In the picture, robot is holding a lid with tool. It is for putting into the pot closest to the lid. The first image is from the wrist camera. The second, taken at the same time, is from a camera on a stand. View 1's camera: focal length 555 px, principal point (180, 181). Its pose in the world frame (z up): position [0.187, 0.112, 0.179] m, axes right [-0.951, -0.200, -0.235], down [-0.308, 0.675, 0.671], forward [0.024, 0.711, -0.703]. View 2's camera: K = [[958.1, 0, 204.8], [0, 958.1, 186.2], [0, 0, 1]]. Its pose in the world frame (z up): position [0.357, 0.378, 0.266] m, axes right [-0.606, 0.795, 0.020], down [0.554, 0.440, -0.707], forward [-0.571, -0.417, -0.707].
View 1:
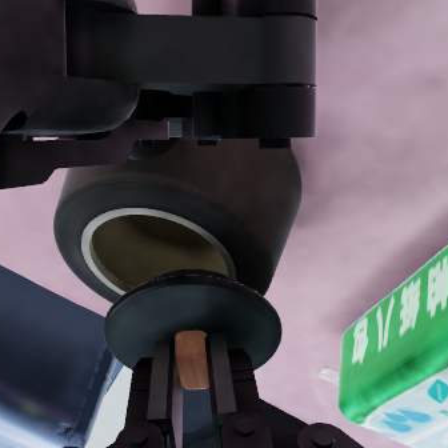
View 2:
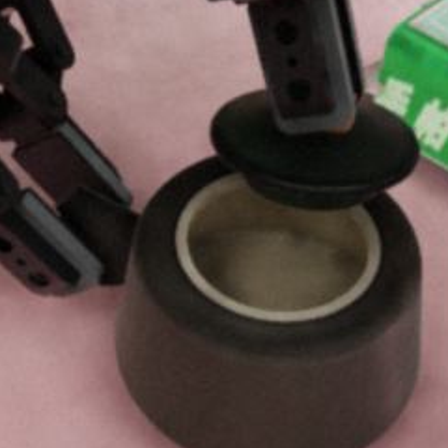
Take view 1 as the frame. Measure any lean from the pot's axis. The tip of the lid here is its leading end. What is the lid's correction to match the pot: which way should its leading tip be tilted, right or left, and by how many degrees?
Right, 11.6 degrees
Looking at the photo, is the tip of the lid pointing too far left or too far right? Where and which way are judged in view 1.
It's pointing too far left.
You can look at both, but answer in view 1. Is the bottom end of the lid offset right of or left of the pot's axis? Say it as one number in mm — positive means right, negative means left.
17
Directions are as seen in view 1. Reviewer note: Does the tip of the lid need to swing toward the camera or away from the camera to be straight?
The tip needs to swing 5.4° toward the camera.
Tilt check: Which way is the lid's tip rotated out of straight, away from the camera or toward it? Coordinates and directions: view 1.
The tip is rotated 5.4° away from the camera.
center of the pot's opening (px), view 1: (157, 264)
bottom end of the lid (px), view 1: (192, 306)
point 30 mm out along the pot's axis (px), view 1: (133, 333)
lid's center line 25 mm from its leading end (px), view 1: (192, 370)
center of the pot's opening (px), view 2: (278, 238)
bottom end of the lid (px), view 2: (309, 172)
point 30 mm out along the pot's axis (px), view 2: (286, 165)
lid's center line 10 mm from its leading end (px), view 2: (313, 142)
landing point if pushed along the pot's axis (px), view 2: (305, 204)
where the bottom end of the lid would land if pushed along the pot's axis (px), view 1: (200, 276)
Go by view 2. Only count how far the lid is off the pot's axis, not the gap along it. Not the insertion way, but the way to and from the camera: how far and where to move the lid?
15 mm closer to the camera
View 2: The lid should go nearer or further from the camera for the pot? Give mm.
Nearer, 15 mm.
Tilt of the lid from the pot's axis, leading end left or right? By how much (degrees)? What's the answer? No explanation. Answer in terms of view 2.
left, 0.5°
